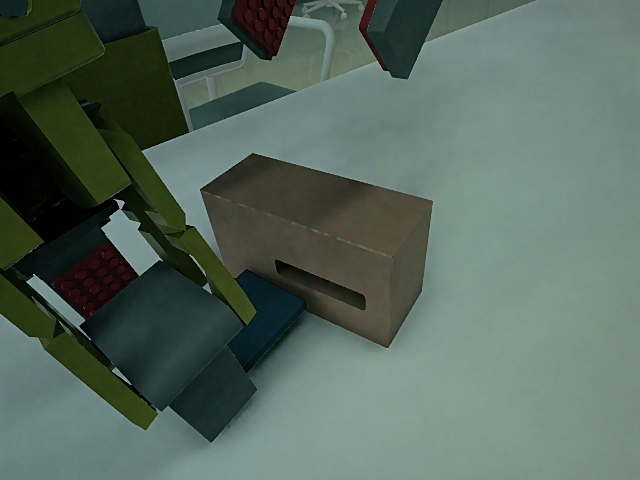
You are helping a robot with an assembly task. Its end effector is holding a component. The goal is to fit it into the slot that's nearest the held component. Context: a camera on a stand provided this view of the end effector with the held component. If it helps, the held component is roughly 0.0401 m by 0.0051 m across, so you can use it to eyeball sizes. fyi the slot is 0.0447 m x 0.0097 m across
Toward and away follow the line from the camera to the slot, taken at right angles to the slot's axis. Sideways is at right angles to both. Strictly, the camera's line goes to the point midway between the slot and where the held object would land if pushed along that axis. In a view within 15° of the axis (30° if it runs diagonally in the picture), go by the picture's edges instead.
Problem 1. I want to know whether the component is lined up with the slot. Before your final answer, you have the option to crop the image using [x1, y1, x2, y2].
[180, 160, 460, 440]
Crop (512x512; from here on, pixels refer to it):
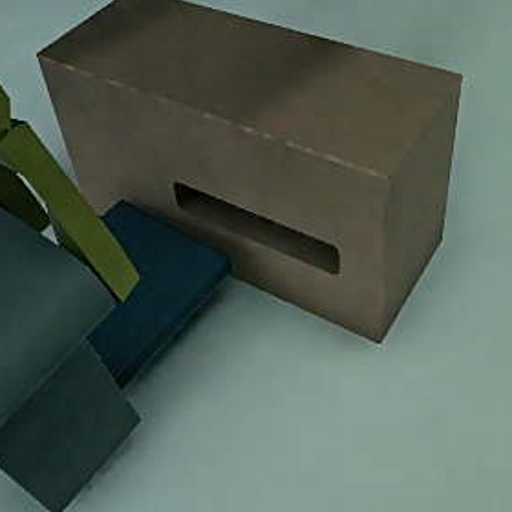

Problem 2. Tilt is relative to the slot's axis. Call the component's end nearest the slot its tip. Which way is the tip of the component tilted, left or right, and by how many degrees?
Right, 2.1 degrees

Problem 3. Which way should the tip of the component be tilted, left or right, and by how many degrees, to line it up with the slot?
Left, 2.1 degrees

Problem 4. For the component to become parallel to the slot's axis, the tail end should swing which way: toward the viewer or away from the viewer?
Toward

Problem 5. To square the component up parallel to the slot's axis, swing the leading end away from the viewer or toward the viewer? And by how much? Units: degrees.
10.2° away

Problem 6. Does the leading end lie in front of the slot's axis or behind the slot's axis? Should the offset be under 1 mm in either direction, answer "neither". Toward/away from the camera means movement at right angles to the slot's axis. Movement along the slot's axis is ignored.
Behind

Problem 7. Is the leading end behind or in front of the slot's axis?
Behind

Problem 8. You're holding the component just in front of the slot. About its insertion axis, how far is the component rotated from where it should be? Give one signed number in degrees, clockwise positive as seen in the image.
-6.7°

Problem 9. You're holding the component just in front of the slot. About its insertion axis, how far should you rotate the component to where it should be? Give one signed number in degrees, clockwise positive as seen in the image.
+6.7°

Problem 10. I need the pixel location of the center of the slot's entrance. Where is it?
(252, 226)

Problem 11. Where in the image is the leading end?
(175, 230)

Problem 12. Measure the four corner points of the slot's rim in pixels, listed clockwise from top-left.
(172, 179), (339, 247), (339, 277), (178, 208)

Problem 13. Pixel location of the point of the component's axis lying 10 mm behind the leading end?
(147, 258)

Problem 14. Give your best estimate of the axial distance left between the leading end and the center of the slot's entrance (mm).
3

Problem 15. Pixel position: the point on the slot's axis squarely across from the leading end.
(244, 235)

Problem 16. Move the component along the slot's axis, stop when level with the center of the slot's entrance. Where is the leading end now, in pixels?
(183, 222)

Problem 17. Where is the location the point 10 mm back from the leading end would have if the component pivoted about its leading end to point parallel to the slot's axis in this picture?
(150, 257)
